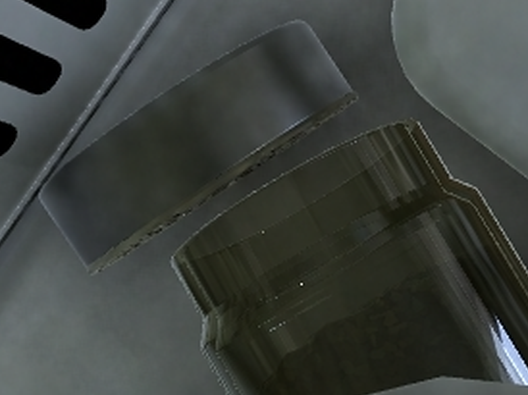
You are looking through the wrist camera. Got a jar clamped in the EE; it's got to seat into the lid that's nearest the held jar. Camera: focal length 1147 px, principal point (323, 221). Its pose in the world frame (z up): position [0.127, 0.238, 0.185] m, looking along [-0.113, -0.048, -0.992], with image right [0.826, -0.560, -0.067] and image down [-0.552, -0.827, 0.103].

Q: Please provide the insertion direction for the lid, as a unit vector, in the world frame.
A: [0.00, 1.00, 0.01]
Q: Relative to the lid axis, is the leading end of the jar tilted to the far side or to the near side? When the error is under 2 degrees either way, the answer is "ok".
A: Far side
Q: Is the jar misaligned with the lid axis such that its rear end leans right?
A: No
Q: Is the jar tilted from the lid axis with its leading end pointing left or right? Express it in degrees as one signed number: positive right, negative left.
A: 4
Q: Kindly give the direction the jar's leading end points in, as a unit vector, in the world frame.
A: [0.04, 0.99, -0.16]
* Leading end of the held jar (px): (294, 192)
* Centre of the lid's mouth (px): (223, 185)
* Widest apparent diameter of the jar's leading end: 285 px
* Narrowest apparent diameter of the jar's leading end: 42 px
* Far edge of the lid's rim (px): (228, 186)
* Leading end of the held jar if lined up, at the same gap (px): (249, 222)
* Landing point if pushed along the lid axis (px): (269, 155)
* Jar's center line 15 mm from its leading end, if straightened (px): (353, 278)
